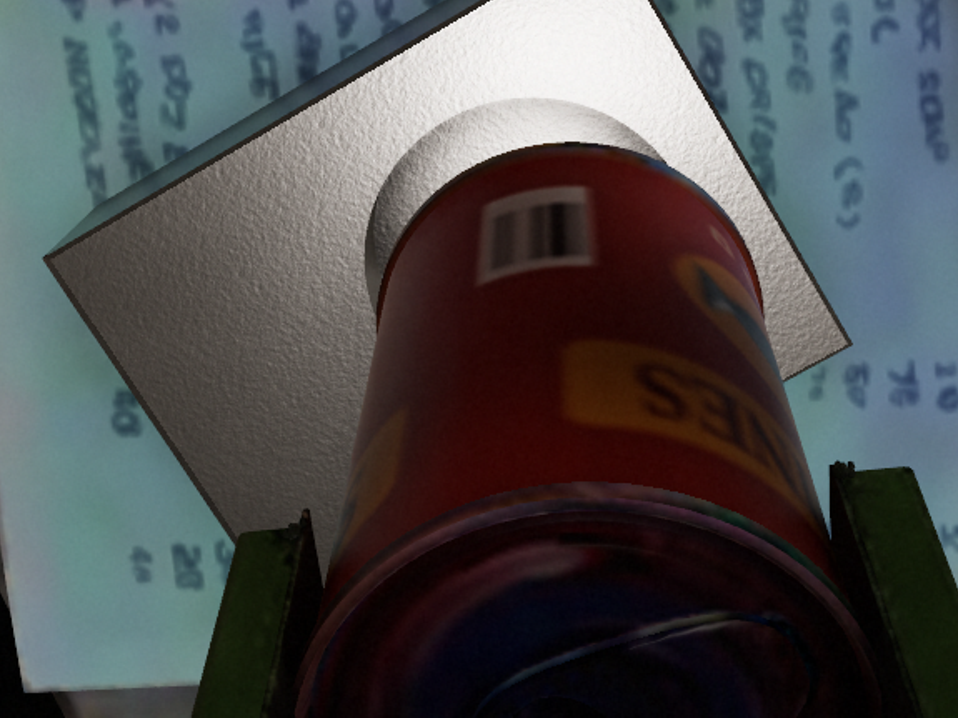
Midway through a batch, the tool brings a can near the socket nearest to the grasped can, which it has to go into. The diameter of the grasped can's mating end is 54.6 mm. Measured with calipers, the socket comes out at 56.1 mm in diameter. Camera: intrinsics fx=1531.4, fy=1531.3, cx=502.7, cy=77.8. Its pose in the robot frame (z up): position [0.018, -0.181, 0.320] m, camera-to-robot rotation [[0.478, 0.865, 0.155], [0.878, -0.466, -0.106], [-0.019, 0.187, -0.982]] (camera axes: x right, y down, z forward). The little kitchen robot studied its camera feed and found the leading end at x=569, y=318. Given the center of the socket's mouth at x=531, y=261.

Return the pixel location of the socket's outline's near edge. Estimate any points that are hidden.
x=525, y=96
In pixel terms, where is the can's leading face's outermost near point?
x=564, y=139
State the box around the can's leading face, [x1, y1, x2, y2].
[378, 141, 760, 482]
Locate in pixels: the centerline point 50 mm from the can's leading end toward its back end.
x=579, y=528
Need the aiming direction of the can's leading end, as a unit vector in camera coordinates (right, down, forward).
[0.02, -0.32, 0.95]
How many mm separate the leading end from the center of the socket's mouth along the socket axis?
38 mm
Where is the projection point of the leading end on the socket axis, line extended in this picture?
x=530, y=341
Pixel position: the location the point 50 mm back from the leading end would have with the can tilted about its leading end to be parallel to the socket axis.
x=579, y=473
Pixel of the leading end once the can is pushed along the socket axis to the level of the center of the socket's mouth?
x=563, y=241
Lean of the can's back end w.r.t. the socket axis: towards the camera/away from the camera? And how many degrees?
away, 8°
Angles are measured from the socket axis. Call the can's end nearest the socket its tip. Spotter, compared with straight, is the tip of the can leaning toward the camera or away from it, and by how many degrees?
Toward the camera, 8°
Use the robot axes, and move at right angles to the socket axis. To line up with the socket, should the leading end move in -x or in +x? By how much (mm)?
0 mm
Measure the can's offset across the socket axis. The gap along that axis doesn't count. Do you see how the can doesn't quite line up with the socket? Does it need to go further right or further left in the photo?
It needs to go further left.
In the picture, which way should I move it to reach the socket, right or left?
left
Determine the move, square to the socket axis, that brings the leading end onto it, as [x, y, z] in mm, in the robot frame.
[0.4, -6.4, 0.0]
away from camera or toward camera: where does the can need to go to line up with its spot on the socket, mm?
away from camera, 3 mm
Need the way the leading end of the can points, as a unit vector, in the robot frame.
[-0.12, 0.06, -0.99]
